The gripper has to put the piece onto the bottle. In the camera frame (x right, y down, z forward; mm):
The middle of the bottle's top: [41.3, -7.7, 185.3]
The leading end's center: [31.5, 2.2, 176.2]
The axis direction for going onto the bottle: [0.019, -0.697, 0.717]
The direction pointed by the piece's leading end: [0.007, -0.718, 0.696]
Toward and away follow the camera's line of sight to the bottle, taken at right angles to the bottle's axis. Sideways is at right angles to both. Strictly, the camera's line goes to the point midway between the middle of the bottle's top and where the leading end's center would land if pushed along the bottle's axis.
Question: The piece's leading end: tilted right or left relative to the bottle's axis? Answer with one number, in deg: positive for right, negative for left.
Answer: -0.2
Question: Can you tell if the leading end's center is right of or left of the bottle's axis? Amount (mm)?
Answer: Left, 9 mm
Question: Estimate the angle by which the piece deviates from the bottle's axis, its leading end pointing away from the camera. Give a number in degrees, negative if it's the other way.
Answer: -1.9
